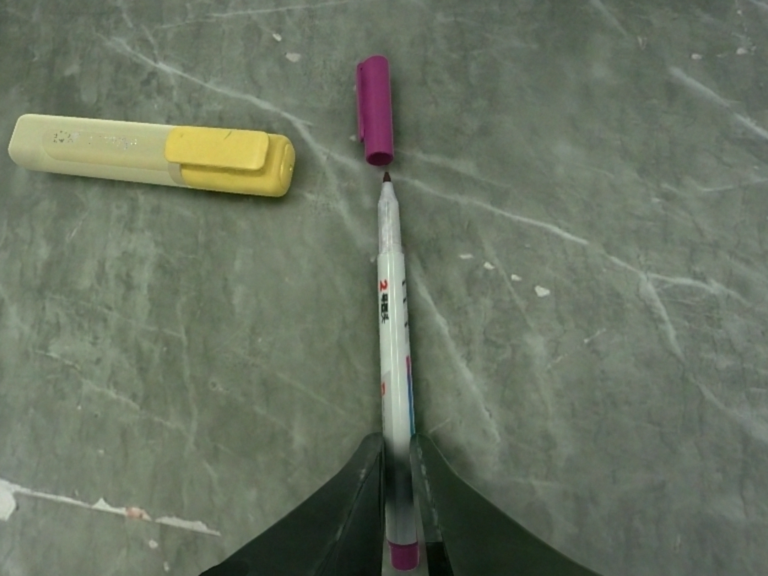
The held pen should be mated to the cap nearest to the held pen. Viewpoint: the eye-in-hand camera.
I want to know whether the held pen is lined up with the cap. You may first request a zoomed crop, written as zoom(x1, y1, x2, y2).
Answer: zoom(330, 120, 470, 260)
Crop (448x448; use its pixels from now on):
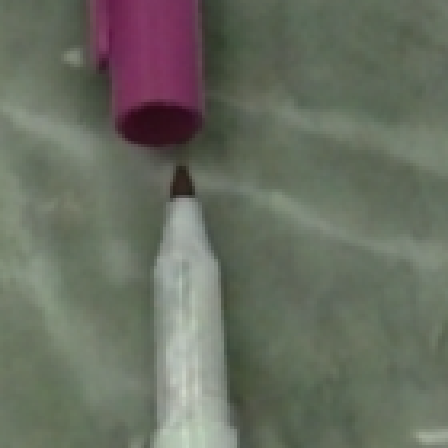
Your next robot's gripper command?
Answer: Swing the held pen's rear end 4 deg to the far side, pivoting on its leading end. Shift the held pen 0.0024 m left and 0.0045 m to the near side. Then guide it straight in.
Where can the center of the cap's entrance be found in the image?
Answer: (159, 125)
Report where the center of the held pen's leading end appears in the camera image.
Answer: (181, 166)
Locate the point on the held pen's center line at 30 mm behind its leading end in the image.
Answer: (191, 393)
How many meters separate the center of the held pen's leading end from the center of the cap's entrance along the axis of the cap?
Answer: 0.0030 m
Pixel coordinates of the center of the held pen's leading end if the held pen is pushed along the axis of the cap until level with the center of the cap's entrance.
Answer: (179, 143)
